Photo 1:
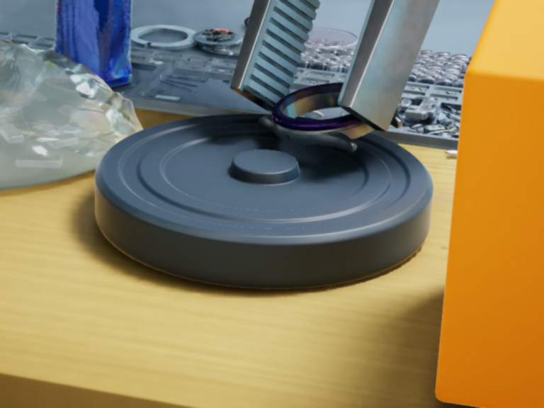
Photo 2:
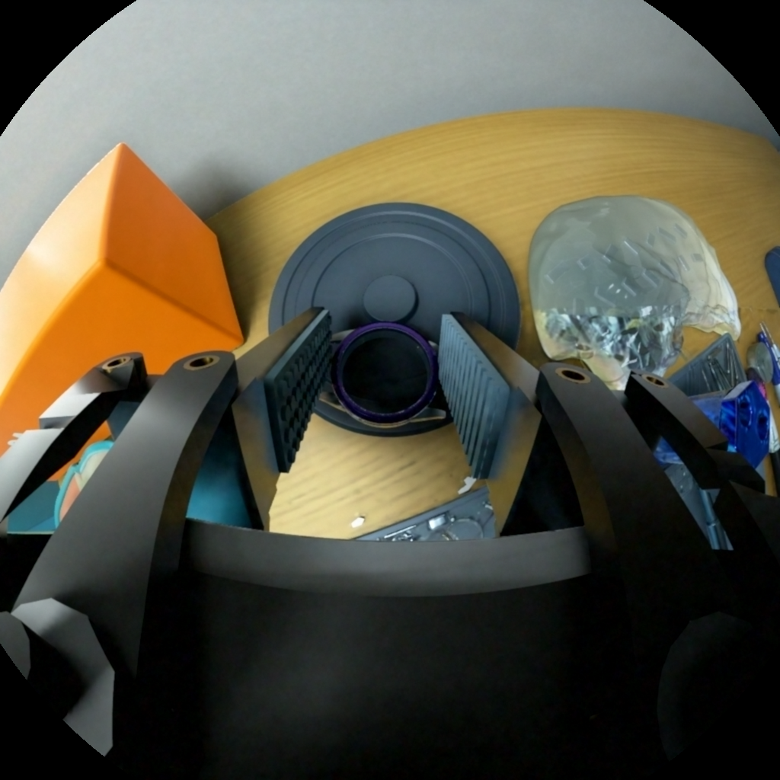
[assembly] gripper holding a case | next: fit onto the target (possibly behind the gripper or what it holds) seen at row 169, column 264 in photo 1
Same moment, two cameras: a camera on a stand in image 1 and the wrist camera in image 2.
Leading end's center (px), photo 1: (329, 127)
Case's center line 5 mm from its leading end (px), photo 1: (327, 114)
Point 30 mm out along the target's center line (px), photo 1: (268, 84)
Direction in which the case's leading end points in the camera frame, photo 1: [0.14, 0.90, 0.41]
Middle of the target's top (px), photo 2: (389, 300)
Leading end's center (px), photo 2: (384, 377)
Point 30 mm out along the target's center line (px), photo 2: (381, 264)
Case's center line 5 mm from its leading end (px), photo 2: (385, 372)
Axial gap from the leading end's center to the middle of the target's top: 6 mm
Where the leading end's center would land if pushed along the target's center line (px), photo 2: (386, 379)
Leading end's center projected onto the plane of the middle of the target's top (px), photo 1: (328, 144)
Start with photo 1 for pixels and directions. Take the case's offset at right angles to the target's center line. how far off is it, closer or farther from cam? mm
farther, 27 mm
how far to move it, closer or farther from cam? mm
closer, 27 mm
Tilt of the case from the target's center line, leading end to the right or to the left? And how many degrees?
Right, 10°
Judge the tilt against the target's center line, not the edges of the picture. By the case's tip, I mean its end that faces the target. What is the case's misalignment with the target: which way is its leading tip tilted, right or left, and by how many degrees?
Right, 10 degrees
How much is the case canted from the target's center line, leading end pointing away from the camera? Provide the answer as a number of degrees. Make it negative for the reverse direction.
2
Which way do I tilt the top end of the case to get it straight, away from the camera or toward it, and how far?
Away from the camera, 2 degrees
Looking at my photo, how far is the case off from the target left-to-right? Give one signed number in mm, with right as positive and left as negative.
+22 mm
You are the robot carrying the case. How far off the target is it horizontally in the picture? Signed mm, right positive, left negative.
+22 mm
